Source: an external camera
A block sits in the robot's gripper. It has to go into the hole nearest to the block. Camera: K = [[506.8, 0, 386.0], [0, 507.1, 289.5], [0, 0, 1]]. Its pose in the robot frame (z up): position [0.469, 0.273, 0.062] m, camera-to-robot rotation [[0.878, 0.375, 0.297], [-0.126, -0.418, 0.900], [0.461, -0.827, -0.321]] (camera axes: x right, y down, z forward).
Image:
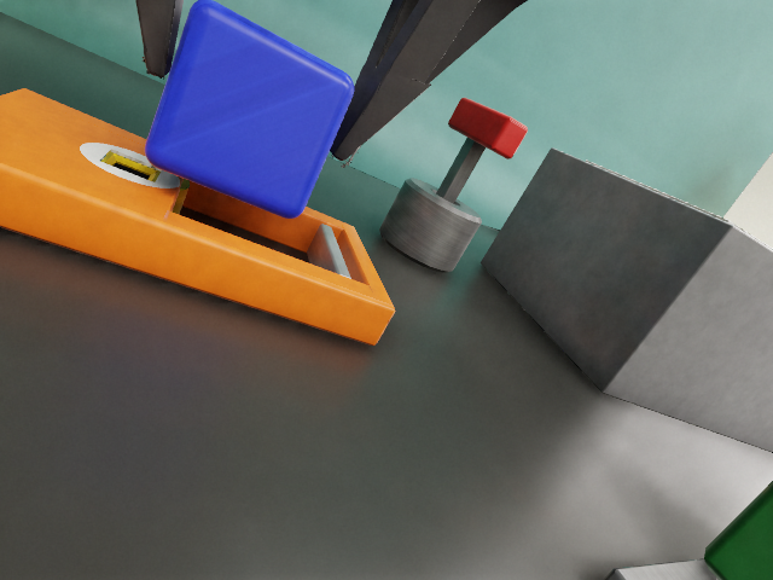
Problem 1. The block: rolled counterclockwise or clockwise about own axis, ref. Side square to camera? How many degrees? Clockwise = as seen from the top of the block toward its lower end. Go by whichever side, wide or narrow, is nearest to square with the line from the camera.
counterclockwise, 3°
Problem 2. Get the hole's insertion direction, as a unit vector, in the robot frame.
[0.00, 0.00, -1.00]
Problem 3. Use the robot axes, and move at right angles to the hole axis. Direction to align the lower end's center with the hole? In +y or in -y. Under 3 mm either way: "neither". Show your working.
Move right ≈ 17.0 mm, along [1.00, 0.01, 0.00]
Move away from the camera ≈ 0.9 mm, along [-0.01, 1.00, 0.00]
y: 17.0 × 0.01 + 0.9 × 1.0 = 1.1 mm
Answer: neither
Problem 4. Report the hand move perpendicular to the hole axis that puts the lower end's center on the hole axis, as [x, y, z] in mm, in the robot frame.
[17.0, 1.0, 0.0]
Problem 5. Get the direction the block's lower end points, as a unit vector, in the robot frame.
[0.02, -0.08, -1.00]
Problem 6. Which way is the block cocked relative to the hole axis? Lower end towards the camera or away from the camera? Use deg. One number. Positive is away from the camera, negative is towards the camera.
-4
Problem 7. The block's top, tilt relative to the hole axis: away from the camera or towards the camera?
away
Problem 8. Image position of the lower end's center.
(224, 181)
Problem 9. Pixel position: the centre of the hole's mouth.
(273, 221)
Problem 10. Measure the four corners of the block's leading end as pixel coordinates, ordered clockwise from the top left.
(161, 143), (283, 193), (295, 225), (141, 165)
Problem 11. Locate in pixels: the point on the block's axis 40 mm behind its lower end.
(277, 43)
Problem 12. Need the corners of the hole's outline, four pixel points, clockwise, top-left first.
(188, 164), (343, 228), (368, 284), (168, 210)
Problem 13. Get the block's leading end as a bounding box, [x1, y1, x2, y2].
[141, 143, 295, 225]
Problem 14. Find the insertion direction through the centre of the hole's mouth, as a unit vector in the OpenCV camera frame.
[-0.46, 0.83, 0.32]
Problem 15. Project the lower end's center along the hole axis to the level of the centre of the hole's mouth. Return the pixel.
(217, 198)
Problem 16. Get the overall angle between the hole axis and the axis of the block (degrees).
5°
